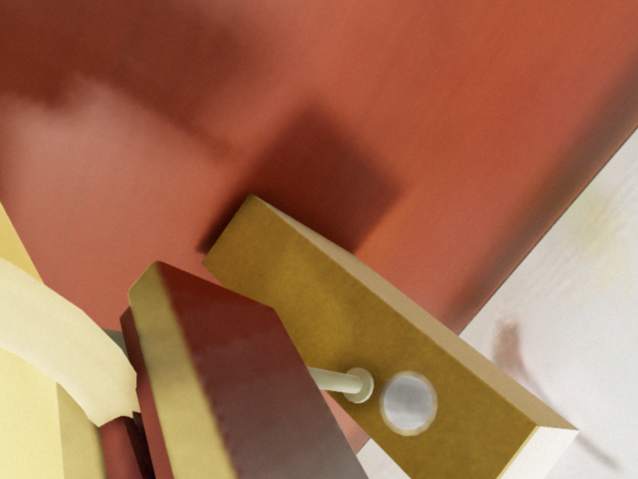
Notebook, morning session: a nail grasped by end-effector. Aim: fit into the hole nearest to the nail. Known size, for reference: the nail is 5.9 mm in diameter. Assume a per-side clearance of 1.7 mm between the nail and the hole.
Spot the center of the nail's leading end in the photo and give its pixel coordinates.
[358, 385]
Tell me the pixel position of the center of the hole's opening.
[407, 402]
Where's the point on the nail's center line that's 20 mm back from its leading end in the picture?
[287, 373]
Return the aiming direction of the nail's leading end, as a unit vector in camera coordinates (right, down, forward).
[0.52, 0.28, 0.81]
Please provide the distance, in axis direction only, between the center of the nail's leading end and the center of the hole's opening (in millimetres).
6.2
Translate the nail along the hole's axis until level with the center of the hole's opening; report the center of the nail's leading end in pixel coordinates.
[374, 388]
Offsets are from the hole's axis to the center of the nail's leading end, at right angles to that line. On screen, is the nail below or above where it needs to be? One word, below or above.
above
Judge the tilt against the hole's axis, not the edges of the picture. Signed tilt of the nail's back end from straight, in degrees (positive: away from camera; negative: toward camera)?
+3°
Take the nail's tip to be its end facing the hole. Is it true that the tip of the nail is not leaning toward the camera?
No
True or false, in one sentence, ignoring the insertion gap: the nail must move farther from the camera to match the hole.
False, it must not move farther from the camera.
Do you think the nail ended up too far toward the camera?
No
